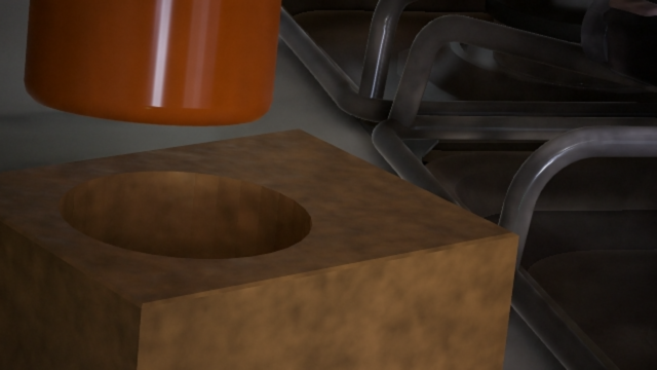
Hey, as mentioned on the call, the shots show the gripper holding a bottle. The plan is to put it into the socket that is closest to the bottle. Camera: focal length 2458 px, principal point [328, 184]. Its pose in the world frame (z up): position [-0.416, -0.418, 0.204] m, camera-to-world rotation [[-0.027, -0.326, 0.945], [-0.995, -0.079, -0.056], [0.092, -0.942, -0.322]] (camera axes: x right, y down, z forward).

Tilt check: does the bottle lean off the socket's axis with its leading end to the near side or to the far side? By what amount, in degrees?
Near side, 9.7 deg
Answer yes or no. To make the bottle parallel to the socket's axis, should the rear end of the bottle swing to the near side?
Yes
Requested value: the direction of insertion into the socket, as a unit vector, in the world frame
[0.00, 0.00, -1.00]
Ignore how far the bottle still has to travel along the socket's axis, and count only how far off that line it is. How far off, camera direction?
1.8 mm too close to the camera.
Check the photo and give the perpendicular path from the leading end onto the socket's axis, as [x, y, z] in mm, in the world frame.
[1.9, -9.0, 0.0]
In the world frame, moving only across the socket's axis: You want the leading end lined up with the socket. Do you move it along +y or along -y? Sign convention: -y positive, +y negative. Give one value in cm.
0.90
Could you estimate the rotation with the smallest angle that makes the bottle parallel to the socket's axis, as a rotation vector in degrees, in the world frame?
[0, -10, 0]
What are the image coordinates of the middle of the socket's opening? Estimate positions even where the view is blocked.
[185, 213]
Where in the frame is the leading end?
[147, 109]
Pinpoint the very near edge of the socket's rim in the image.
[183, 258]
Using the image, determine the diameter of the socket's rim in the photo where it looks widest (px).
254 px
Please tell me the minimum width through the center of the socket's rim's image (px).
86 px
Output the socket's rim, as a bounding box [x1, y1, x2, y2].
[59, 171, 312, 259]
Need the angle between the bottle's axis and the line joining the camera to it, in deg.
82.3 deg
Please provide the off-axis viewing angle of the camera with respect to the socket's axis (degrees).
70.3 deg
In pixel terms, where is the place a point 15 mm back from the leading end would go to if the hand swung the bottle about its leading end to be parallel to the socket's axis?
[152, 34]
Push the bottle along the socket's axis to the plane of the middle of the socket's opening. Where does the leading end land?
[139, 212]
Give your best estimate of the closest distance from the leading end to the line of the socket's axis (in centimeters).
0.92 cm
